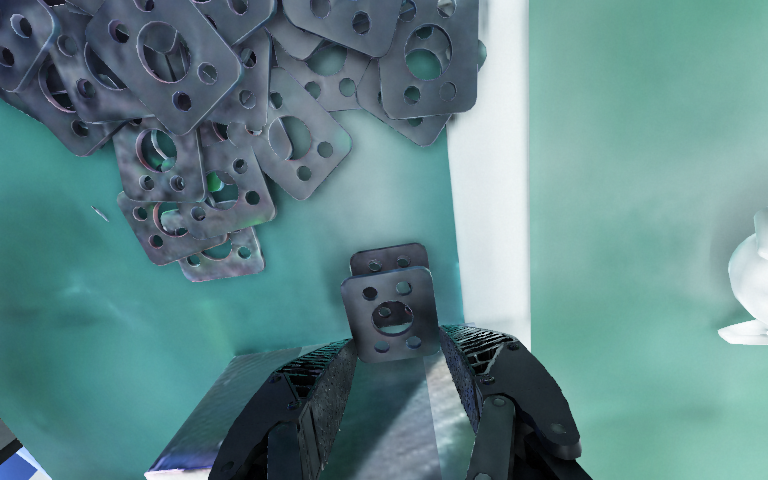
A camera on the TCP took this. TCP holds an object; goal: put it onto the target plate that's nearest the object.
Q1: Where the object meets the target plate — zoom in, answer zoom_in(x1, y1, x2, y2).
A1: zoom_in(310, 190, 490, 370)
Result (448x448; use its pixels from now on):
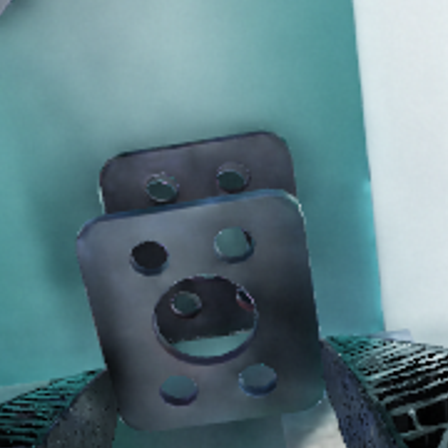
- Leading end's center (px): (205, 314)
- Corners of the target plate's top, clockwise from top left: (91, 160), (289, 128), (316, 322), (136, 347)
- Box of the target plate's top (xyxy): [91, 128, 316, 347]
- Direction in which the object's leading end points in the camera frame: [0.02, -0.31, 0.95]
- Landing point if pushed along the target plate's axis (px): (204, 254)
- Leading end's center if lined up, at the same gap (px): (209, 303)
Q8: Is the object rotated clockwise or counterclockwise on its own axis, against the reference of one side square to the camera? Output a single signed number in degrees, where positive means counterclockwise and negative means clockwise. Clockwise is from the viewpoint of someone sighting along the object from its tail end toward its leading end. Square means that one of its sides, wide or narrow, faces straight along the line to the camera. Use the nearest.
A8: 8.6
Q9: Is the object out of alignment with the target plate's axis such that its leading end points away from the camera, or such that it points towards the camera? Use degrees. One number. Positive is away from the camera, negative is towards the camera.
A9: 0.5
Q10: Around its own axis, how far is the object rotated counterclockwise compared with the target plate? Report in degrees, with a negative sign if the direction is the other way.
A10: 0.1
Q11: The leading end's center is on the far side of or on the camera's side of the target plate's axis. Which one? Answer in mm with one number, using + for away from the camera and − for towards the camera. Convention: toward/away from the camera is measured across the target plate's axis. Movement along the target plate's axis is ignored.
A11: 3.1
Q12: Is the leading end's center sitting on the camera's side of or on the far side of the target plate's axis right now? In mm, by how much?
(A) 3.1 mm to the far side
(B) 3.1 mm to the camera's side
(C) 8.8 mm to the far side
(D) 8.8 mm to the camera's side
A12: A
